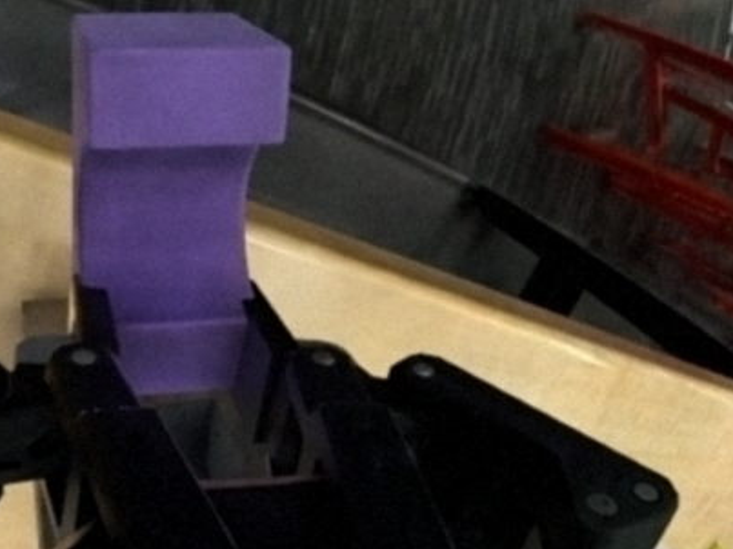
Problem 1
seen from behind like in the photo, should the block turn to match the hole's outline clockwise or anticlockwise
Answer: anticlockwise
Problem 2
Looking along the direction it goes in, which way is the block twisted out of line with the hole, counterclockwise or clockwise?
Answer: It's twisted 2° clockwise out of line.
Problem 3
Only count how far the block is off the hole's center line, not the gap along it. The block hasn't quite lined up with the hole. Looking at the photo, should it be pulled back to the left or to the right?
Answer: It should be pulled back to the right.
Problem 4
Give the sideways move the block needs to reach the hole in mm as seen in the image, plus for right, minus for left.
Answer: +3 mm
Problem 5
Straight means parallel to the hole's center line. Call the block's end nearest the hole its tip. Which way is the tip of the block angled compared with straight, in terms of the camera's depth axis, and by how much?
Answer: Away from the camera, 2°
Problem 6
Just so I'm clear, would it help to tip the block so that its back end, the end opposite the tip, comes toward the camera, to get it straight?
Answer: No
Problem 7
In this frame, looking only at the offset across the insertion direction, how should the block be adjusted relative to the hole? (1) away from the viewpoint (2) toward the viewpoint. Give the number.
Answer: 2
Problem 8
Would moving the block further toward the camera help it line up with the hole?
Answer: Yes
